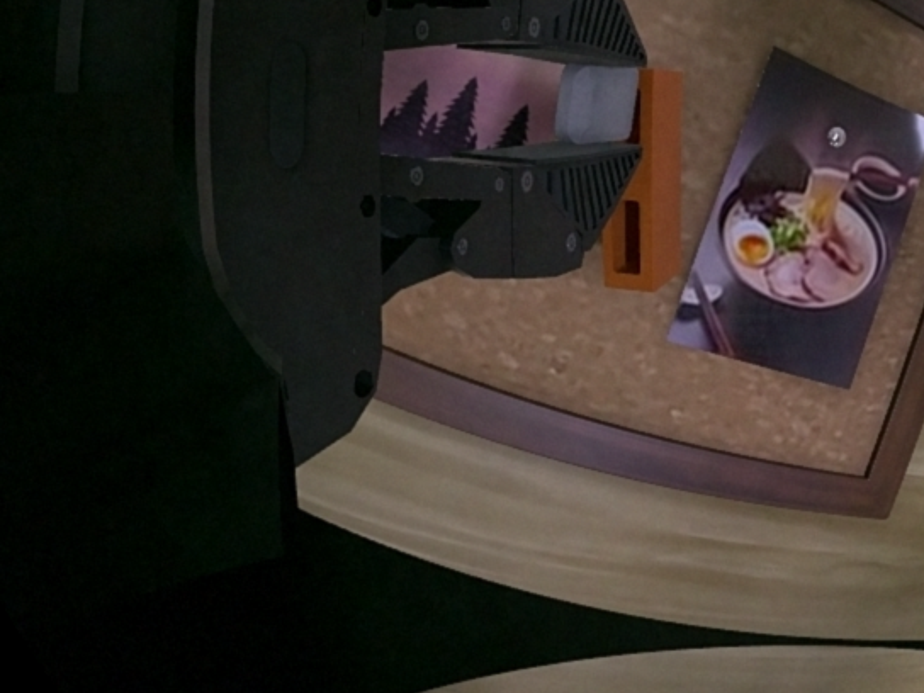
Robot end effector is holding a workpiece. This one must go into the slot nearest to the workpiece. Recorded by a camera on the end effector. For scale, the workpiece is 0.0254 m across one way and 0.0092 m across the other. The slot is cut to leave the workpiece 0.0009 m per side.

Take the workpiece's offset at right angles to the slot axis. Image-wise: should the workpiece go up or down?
Down
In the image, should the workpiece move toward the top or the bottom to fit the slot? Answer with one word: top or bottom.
bottom
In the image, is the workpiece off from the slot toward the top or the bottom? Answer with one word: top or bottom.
top
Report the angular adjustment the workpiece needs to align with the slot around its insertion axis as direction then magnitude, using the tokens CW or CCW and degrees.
CCW 8
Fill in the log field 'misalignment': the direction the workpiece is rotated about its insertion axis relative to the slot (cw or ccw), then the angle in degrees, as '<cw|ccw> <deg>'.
cw 8
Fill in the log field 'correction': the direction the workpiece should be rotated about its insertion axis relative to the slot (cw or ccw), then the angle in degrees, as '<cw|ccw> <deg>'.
ccw 8
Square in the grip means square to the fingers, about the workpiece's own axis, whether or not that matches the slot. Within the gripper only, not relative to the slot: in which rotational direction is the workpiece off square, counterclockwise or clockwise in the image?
Clockwise
